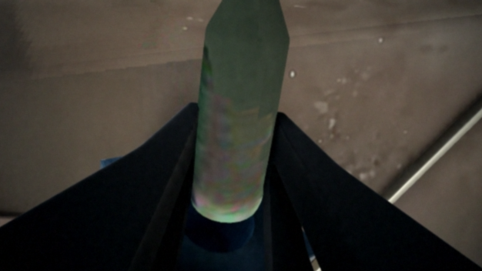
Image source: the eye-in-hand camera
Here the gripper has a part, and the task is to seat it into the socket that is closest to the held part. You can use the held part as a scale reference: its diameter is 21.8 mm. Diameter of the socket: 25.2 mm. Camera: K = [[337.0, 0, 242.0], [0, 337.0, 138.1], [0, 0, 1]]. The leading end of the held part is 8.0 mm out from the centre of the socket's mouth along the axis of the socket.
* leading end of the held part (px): (224, 200)
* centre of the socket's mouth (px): (217, 215)
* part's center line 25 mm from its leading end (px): (235, 126)
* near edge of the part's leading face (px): (212, 222)
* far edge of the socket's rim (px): (230, 188)
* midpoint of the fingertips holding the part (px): (234, 126)
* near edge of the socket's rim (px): (201, 247)
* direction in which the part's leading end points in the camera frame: [-0.13, 0.88, 0.46]
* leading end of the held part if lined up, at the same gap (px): (224, 200)
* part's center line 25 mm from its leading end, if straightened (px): (252, 143)
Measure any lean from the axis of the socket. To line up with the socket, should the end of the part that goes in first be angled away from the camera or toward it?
away
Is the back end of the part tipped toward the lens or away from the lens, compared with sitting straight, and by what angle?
Away from the lens, 11°
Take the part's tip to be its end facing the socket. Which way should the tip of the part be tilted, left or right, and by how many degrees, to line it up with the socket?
Left, 14 degrees
